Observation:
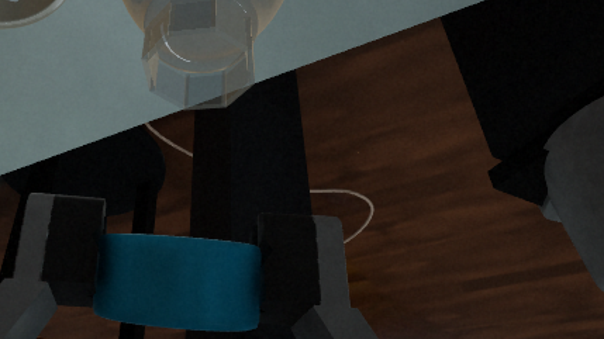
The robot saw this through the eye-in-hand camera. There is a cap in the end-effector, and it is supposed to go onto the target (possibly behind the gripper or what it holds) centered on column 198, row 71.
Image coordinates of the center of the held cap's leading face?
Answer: [179, 240]

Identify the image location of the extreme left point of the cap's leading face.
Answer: [99, 234]

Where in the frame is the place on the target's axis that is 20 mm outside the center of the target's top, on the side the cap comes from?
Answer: [195, 139]

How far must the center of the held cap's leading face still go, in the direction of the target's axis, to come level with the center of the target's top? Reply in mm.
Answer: 37.0 mm

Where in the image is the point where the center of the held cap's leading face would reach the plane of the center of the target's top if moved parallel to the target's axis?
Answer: [187, 102]

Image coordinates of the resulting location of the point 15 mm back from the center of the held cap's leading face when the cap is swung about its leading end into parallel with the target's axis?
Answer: [175, 313]

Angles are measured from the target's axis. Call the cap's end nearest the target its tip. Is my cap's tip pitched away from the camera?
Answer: No.

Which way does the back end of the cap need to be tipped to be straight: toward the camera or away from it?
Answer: The back end needs to be tipped toward the camera.

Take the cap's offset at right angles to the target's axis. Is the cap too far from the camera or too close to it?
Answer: Too far from the camera, by 10.1 mm.

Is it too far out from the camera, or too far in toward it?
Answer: Too far out from the camera, 10.1 mm.
